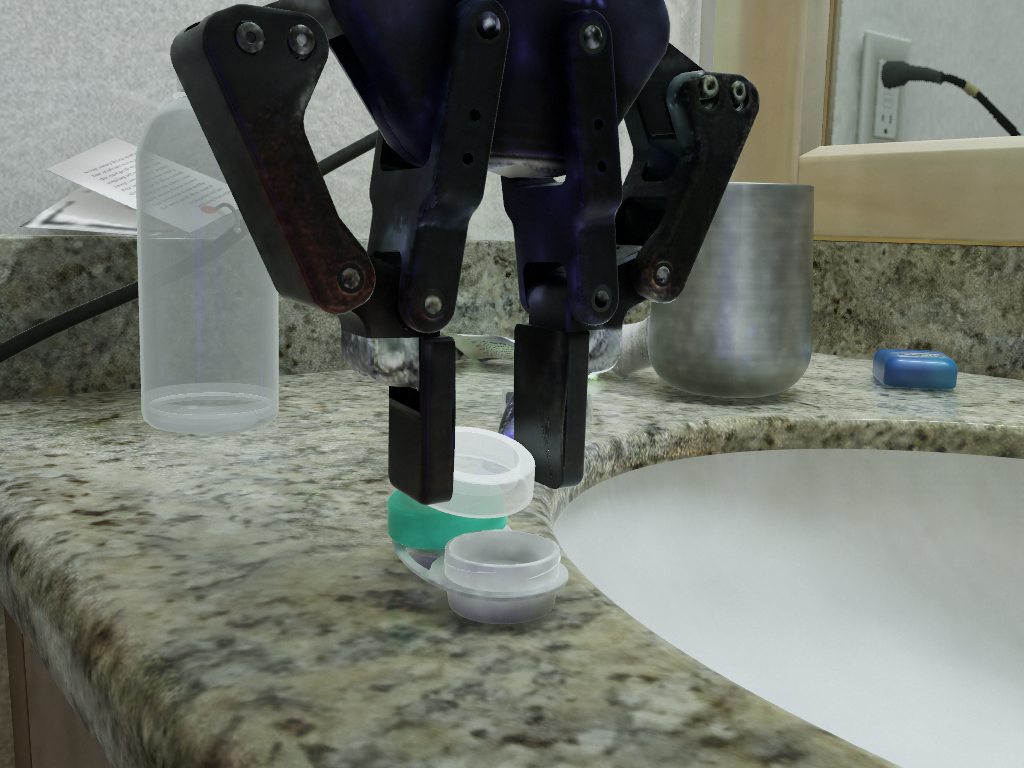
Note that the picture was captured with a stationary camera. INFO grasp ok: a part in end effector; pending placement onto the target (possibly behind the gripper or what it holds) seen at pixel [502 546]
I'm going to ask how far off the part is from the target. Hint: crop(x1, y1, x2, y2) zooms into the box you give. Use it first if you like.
crop(310, 310, 640, 640)
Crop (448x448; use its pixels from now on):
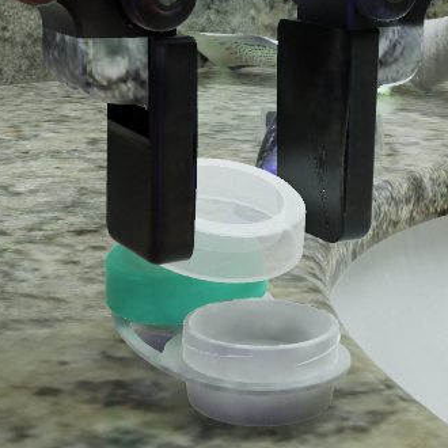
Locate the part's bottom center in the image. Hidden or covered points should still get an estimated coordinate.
[215, 237]
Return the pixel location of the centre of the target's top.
[261, 321]
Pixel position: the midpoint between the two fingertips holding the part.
[239, 240]
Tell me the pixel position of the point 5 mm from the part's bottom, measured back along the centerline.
[219, 212]
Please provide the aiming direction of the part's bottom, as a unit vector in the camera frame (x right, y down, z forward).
[-0.16, 0.91, 0.38]
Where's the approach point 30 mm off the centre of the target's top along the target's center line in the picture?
[263, 151]
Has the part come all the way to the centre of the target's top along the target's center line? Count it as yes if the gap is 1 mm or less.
no
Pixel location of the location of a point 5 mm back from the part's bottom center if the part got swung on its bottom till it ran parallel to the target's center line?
[216, 210]
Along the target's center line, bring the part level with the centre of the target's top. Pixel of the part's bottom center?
[215, 299]
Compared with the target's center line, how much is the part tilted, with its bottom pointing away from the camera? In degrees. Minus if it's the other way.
13
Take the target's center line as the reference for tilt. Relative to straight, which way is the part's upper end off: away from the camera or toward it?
Its upper end is off toward the camera.
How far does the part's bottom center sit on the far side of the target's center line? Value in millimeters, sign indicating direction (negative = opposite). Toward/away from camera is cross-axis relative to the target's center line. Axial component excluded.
11.8
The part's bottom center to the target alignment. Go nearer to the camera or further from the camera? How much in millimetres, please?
11.8 mm nearer
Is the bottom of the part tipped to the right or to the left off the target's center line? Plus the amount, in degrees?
8° left
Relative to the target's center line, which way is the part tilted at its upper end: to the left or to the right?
right
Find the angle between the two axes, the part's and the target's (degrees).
16
